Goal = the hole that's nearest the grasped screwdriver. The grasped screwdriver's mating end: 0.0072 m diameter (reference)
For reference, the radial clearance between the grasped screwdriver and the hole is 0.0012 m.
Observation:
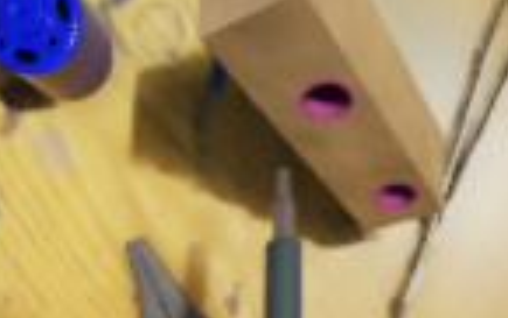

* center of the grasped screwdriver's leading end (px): [284, 169]
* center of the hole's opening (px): [327, 101]
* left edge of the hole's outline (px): [302, 101]
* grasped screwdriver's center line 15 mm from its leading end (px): [283, 233]
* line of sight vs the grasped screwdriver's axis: 52.8°
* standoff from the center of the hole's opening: 11.7 mm
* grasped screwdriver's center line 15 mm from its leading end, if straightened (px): [281, 235]
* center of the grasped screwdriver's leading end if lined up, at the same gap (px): [326, 151]
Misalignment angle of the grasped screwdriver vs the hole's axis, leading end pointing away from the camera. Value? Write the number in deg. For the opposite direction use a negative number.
2.0
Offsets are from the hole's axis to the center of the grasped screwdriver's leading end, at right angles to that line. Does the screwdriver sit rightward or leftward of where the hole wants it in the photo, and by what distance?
Leftward, 8.2 mm
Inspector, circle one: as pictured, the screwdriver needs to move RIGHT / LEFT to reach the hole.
Right
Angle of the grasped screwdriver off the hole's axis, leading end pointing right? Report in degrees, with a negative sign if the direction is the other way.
-1.5
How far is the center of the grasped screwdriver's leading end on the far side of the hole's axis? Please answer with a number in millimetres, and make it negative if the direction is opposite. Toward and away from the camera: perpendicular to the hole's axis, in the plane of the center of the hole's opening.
5.6
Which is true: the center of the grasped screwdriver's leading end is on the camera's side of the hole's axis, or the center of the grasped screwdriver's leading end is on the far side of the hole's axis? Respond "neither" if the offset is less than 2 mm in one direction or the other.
far side
